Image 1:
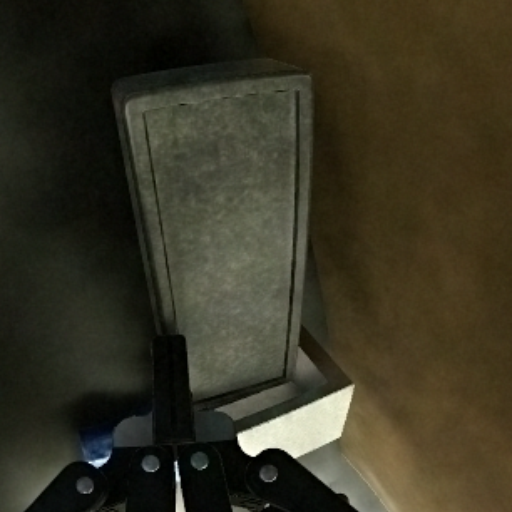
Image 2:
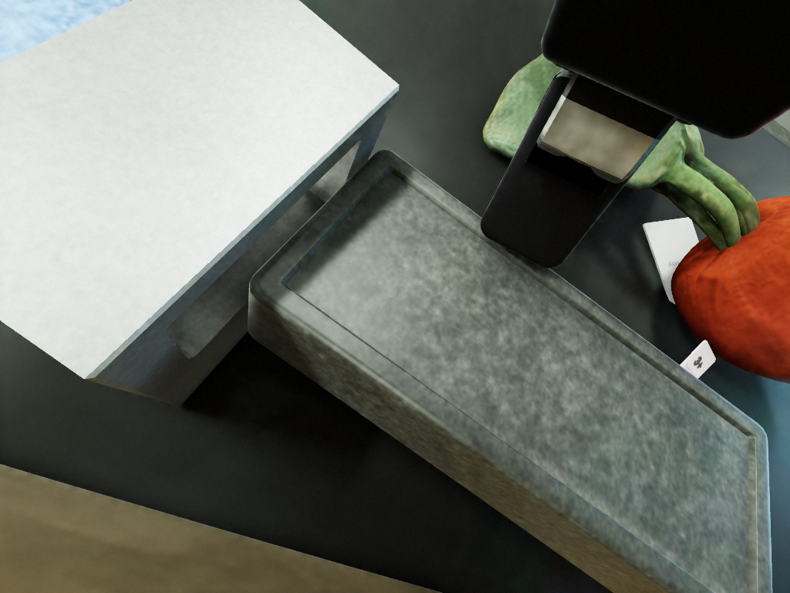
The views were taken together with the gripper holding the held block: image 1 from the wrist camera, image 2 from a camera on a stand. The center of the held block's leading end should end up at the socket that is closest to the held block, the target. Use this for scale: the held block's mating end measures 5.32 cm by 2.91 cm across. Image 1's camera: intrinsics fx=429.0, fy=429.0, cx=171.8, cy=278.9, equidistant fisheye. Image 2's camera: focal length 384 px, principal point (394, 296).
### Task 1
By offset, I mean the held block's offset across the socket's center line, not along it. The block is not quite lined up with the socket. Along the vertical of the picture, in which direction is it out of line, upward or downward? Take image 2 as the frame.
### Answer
Upward
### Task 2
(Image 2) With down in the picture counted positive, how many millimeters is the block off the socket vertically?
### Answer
-8 mm
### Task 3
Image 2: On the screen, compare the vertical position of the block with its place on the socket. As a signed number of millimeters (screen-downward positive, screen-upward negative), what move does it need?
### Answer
+8 mm
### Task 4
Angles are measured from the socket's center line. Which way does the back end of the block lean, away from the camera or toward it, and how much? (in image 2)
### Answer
Toward the camera, 2 degrees.
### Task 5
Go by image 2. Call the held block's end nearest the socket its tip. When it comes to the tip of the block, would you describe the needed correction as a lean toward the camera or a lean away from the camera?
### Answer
Toward
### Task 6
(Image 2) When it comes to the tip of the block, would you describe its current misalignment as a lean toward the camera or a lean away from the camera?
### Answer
Away
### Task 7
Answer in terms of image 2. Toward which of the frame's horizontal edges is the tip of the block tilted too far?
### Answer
Toward the bottom edge
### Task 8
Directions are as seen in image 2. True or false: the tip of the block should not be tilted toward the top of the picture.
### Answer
False
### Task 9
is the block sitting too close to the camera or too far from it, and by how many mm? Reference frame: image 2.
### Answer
too far from the camera, 12 mm
